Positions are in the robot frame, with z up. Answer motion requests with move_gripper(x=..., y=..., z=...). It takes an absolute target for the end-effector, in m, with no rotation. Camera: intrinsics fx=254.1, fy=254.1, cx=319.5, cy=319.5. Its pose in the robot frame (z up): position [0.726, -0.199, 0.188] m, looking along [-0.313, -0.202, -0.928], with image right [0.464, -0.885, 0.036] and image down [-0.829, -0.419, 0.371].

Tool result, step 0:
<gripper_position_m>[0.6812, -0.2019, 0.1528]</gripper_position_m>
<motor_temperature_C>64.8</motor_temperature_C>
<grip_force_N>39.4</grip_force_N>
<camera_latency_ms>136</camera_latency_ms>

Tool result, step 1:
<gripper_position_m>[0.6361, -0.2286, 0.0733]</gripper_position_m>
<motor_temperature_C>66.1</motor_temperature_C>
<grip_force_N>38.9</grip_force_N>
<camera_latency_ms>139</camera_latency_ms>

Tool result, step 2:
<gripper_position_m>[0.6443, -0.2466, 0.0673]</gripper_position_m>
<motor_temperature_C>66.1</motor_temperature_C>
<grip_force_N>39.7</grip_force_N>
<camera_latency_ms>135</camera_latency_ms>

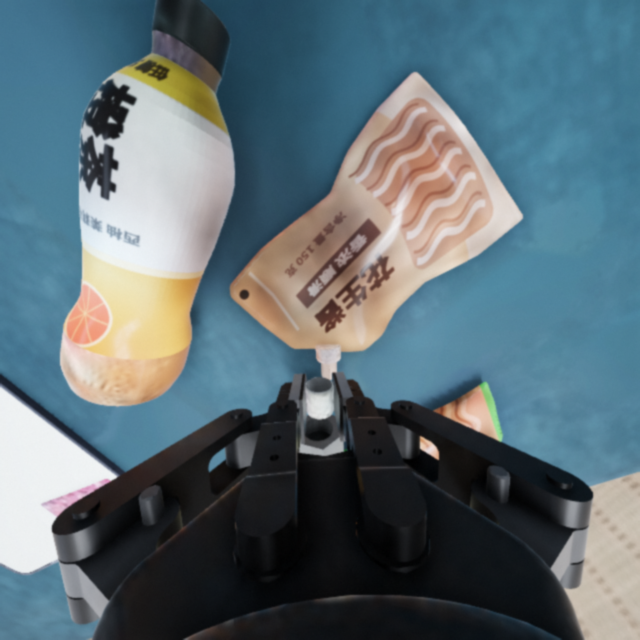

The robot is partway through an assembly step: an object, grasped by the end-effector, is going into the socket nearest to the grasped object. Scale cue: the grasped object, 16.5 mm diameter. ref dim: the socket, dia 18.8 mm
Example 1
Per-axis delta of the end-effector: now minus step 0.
[-0.0369, -0.0447, -0.0855]

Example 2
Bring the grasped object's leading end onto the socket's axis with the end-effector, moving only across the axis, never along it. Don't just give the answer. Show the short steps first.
Now at [0.6443, -0.2466, 0.0673]
Move by [-0.0010, 0.0017, -0.0012]
x: 0.6443 - 0.0010 = 0.6433
y: -0.2466 + 0.0017 = -0.2449
z: 0.0673 - 0.0012 = 0.0661
Answer: move_gripper(x=0.6433, y=-0.2449, z=0.0661)

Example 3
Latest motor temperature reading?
66.1 C

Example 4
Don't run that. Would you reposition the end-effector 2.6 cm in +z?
move_gripper(x=0.6443, y=-0.2466, z=0.0933)
